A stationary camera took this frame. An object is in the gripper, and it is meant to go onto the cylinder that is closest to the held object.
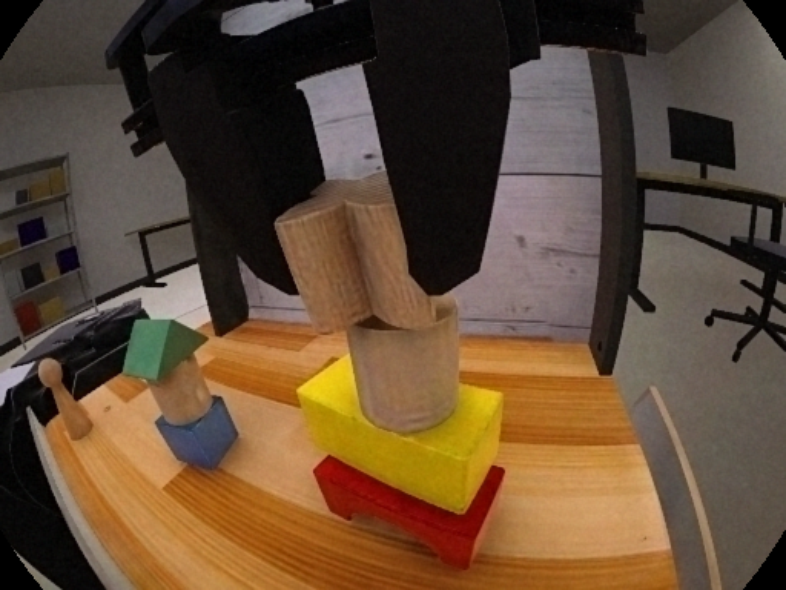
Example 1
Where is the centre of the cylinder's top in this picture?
[400, 304]

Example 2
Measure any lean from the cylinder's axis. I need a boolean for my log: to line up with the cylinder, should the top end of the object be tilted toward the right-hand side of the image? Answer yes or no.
yes

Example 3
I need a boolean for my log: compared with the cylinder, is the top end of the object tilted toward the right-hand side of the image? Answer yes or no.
no

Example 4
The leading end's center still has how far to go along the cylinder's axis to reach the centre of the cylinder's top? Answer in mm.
5.3 mm

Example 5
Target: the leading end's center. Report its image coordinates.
[377, 294]

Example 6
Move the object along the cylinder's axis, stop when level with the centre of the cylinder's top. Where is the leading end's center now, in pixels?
[379, 316]

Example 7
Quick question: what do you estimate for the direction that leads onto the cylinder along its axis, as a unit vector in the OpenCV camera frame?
[0.10, 0.94, 0.33]

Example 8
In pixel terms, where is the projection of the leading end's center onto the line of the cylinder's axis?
[398, 284]

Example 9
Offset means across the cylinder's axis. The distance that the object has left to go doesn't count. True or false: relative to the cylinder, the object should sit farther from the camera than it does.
True

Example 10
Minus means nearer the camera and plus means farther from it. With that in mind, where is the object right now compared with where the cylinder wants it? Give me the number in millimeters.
-5.9 mm

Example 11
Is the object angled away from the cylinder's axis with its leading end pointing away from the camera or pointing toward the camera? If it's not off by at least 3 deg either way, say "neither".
away

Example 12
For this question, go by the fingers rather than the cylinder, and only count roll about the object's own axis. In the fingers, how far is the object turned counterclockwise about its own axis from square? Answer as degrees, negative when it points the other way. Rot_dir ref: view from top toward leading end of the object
10

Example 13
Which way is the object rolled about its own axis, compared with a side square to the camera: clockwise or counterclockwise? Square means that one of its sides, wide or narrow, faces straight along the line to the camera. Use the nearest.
clockwise

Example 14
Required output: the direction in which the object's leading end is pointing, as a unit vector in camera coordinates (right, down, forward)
[0.17, 0.81, 0.57]
